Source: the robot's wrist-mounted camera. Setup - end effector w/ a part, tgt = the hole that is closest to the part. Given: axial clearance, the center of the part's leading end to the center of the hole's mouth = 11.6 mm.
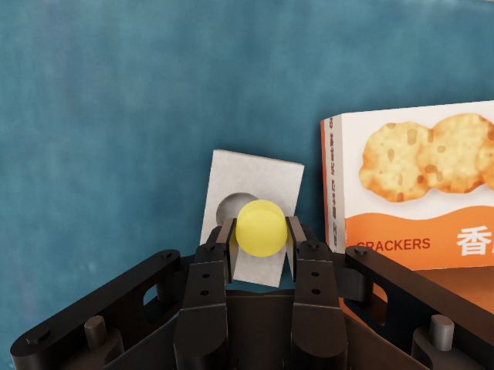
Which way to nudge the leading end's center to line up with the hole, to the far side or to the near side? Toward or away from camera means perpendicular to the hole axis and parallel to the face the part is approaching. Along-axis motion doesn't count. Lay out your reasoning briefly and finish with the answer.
Leading end at [261, 222], hole at [241, 217]
Gap along the axis ≈ 11.6 mm
Pushed straight in, it lands at [260, 217]
Its miss has a component of 2.3 px to the near side
Scale that way ≈ 1.39 px/mm
Offset = 2.3 / 1.39 = 1.7 mm
Final answer: Far side
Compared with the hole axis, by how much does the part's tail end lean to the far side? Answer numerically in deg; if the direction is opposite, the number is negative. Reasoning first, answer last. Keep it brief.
Leading end at [261, 222]
10 mm back along its center line: [261, 228]
If it were straight, that would be at [261, 228]
The difference has a component of 0.9 px to the far side
At about 1.58 px/mm, that's 0.9 / 1.58 = 0.6 mm
Its tail end leans asin(0.6 / 10) = 3° that way, so its leading end points to the near side
Final answer: 3
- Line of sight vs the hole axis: 18°
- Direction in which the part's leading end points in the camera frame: [0.04, -0.23, 0.97]
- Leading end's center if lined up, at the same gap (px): [240, 223]
